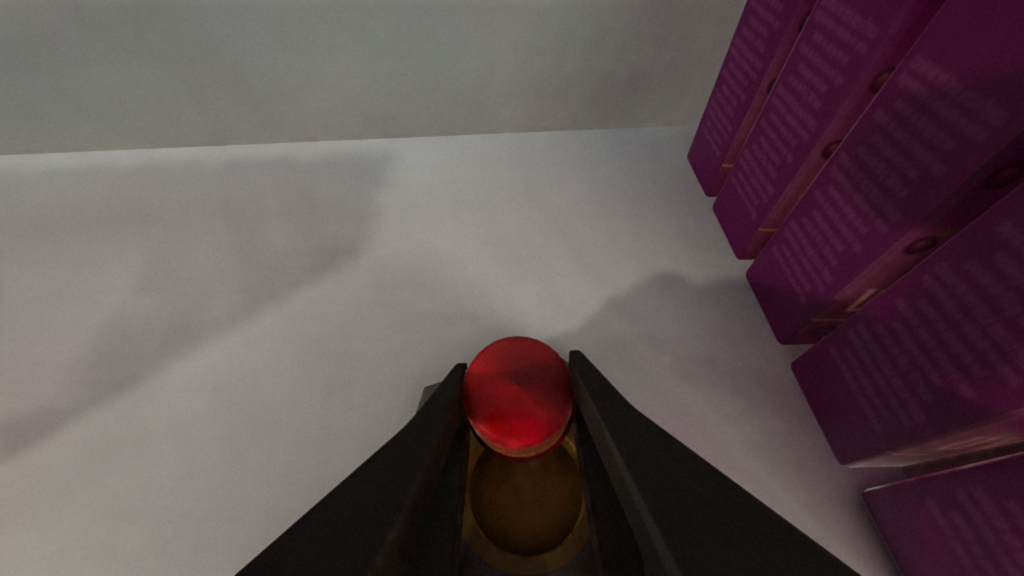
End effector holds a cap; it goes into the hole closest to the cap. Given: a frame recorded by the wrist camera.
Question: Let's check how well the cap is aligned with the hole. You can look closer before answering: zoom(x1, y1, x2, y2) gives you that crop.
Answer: zoom(300, 126, 750, 576)
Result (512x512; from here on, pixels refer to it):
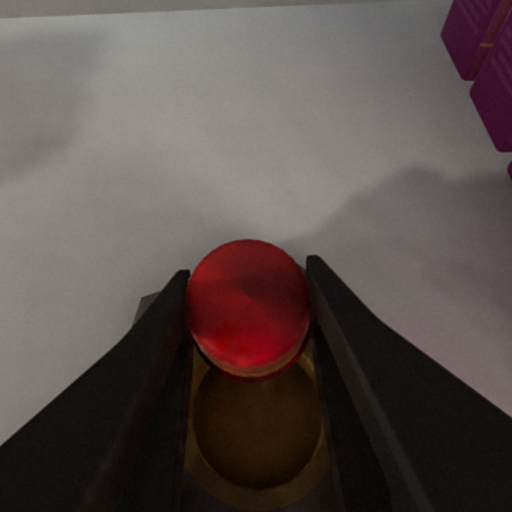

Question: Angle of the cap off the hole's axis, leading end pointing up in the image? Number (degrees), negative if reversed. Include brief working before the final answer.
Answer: Leading end at x=250, y=317
20 mm back along its center line: x=248, y=298
If it were straight, that would be at x=248, y=287
The difference has a component of 10.4 px down in the image
At about 4.09 px/mm, that's 10.4 / 4.09 = 2.5 mm
Its back end leans asin(2.5 / 20) = 7° that way, so its leading end points up in the image
Answer: 7

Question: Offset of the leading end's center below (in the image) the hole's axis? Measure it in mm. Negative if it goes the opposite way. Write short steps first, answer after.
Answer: Leading end at x=250, y=317, hole at x=256, y=403
Gap along the axis ≈ 7.1 mm
Pushed straight in, it lands at x=250, y=325
Its miss has a component of 77.6 px up in the image
Scale that way ≈ 3.87 px/mm
Offset = 77.6 / 3.87 = 20.1 mm
Answer: -20.1
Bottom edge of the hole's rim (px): x=258, y=489
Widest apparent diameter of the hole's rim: 156 px
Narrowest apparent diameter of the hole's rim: 140 px
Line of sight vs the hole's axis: 9 degrees
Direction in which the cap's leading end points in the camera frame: [0.04, 0.49, 0.87]
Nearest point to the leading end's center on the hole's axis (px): x=256, y=398
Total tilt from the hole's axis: 7 degrees
